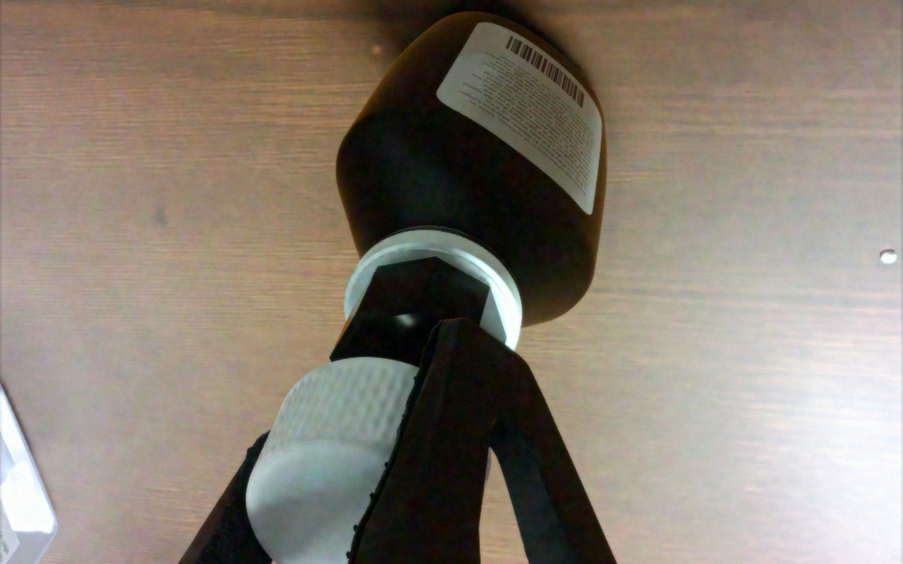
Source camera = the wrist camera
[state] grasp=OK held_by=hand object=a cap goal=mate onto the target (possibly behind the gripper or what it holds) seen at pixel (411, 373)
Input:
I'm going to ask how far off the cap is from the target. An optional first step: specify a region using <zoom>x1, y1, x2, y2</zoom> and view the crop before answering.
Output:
<zoom>280, 224, 620, 564</zoom>
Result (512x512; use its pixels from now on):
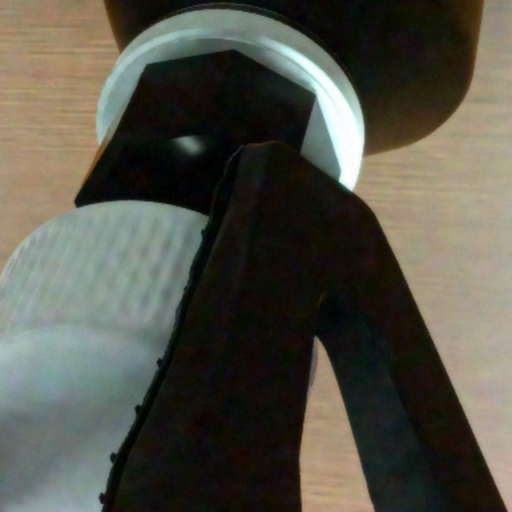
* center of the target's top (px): (197, 224)
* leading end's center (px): (156, 333)
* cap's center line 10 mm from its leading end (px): (130, 407)
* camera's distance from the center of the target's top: 15.5 cm
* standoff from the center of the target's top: 13 mm
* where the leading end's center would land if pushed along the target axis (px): (188, 244)
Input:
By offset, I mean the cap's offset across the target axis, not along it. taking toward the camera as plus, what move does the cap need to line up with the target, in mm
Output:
+3 mm
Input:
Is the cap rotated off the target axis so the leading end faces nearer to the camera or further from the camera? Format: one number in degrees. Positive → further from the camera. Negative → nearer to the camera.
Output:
1
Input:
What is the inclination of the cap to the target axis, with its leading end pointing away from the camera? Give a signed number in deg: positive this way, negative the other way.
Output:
1
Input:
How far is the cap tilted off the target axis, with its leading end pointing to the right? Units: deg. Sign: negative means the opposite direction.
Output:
0
